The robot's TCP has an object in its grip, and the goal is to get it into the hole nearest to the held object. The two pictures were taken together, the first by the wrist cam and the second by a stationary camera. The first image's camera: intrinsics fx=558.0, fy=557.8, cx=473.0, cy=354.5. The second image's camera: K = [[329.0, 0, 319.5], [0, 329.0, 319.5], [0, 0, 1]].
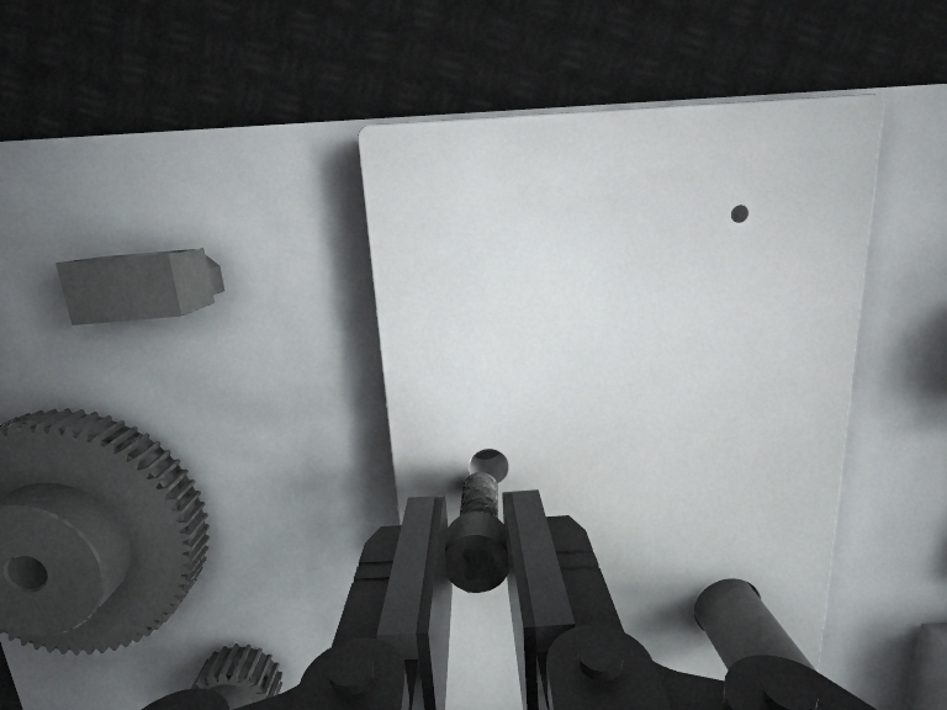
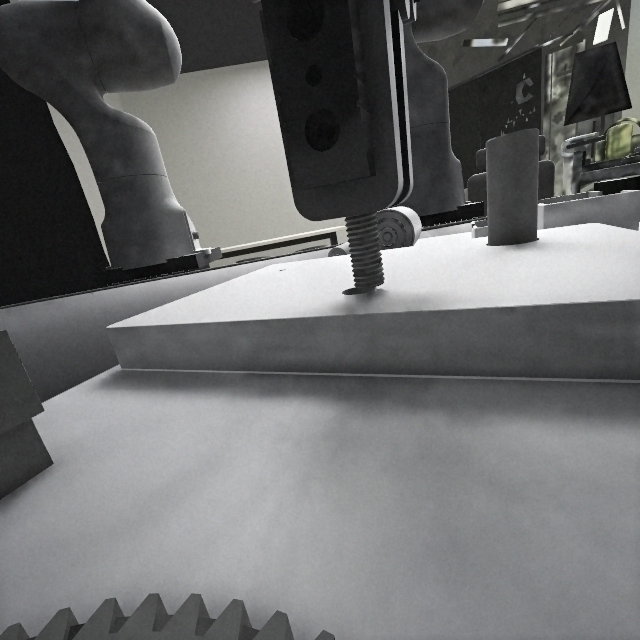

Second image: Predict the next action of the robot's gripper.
Swing the object's back end 4° away from the viewer, pivoting on its leading end. Shift the object 3.1 mm to the left and 3.2 mm away from the viewer. Then guide it straight in.
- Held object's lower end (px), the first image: (480, 487)
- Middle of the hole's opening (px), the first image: (488, 467)
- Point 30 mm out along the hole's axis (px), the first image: (498, 543)
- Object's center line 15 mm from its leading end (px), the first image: (478, 524)
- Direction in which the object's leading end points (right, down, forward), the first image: [0.04, -0.27, 0.96]
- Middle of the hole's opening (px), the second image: (358, 290)
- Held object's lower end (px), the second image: (369, 284)
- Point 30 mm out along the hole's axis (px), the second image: (341, 170)
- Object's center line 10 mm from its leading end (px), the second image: (364, 245)
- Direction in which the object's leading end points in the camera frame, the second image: [0.18, 0.92, 0.36]
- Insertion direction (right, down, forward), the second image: [0.17, 0.94, 0.29]
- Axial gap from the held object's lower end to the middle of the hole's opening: 1.8 mm
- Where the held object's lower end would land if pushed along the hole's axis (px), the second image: (370, 290)
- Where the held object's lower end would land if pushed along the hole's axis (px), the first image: (479, 483)
